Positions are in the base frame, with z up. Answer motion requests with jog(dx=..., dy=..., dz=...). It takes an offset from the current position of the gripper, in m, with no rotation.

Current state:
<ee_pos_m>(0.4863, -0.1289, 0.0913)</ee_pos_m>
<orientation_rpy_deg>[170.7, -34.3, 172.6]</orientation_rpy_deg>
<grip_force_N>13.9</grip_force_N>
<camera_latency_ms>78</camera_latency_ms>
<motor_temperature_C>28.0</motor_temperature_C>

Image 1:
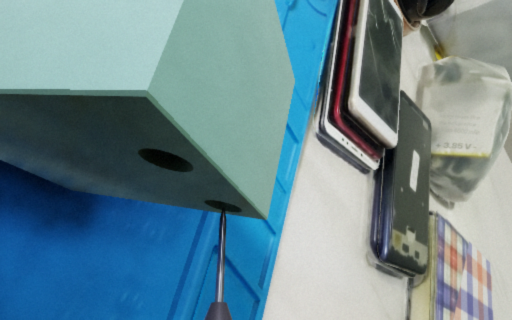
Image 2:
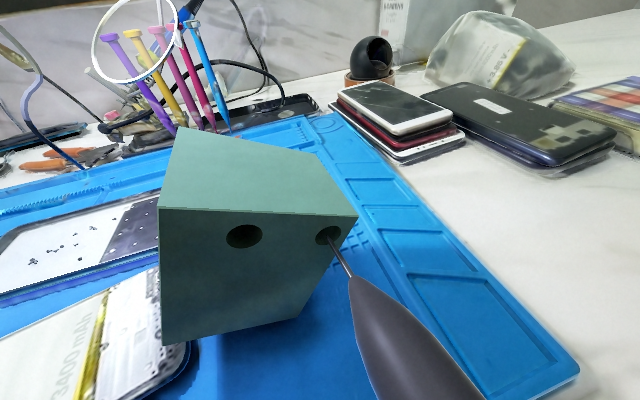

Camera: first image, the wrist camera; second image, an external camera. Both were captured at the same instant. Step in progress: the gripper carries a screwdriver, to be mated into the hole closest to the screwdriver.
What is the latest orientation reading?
[170.7, -34.3, 172.6]

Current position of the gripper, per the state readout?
(0.4863, -0.1289, 0.0913)
